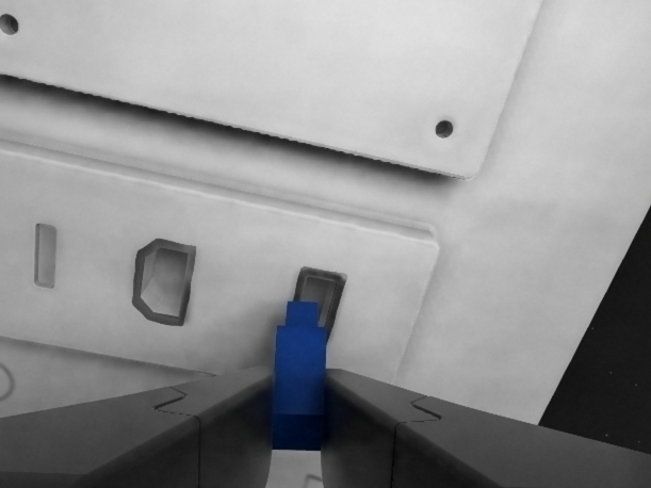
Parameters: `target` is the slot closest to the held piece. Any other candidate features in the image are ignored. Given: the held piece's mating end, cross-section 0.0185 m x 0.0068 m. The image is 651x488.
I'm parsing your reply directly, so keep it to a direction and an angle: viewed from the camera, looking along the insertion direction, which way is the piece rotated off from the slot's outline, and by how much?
counterclockwise 11°
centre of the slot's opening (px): (313, 312)

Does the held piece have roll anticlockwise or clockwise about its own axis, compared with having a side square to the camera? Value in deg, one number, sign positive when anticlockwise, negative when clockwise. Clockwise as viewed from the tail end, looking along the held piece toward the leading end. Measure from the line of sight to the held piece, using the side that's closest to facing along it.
0
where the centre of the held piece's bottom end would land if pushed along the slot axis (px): (302, 313)

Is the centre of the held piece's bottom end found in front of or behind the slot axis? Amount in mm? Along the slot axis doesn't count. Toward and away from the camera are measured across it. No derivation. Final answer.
0 mm

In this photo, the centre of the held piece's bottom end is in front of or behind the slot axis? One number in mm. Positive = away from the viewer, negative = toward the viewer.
0
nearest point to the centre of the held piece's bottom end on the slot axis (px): (313, 333)
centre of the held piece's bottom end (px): (301, 333)

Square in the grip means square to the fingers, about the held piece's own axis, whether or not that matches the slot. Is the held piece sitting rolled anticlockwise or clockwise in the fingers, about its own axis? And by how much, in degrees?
0°
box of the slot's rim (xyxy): [290, 275, 337, 347]

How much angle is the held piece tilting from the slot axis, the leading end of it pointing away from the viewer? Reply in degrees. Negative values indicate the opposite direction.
-7

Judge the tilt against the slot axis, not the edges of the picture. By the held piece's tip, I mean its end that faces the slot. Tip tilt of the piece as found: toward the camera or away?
As found, the tip is tilted 7° toward the camera.
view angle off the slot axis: 33°
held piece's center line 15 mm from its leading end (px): (299, 384)
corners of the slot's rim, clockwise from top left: (307, 275), (337, 282), (319, 347), (290, 342)
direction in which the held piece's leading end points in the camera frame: [0.00, -0.46, 0.89]
